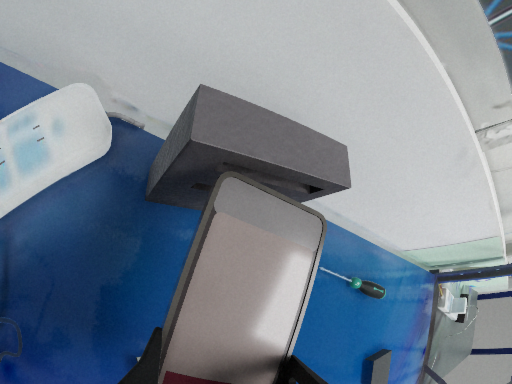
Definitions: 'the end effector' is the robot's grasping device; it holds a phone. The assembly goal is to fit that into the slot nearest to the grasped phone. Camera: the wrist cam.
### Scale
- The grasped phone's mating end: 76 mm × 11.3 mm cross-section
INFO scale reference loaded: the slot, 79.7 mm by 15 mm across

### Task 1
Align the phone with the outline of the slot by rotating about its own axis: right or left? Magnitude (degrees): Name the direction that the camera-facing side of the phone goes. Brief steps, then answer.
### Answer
Across its leading end, its midline runs from (227, 172) to (319, 216)
Matched to the slot, that would run from (230, 169) to (314, 216)
So it's rolled about 9° left
Answer: 9° right
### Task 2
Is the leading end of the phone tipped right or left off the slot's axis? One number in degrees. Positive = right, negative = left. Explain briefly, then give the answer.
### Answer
Leading end at (276, 195)
50 mm back along its center line: (252, 275)
If it were straight, that would be at (275, 279)
The difference has a component of 23.2 px left
At about 1.77 px/mm, that's 23.2 / 1.77 = 13.1 mm
Its rear end leans asin(13.1 / 50) = 15° that way, so its leading end points right
Answer: +15
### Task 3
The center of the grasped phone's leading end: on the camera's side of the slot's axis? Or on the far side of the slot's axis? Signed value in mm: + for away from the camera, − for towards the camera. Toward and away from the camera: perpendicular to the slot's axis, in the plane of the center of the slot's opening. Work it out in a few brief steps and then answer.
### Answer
Leading end at (276, 195), slot at (274, 180)
Gap along the axis ≈ 12.5 mm
Pushed straight in, it lands at (277, 176)
Its miss has a component of 4.0 px towards the camera
Scale that way ≈ 0.54 px/mm
Offset = 4.0 / 0.54 = 7.4 mm
Answer: -7.4
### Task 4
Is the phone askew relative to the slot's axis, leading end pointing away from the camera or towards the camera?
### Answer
Away
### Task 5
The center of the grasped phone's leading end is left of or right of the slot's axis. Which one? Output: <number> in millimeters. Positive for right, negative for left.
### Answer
+1.7
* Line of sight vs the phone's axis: 69°
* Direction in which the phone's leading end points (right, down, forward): [0.30, -0.89, 0.35]
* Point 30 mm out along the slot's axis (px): (273, 226)
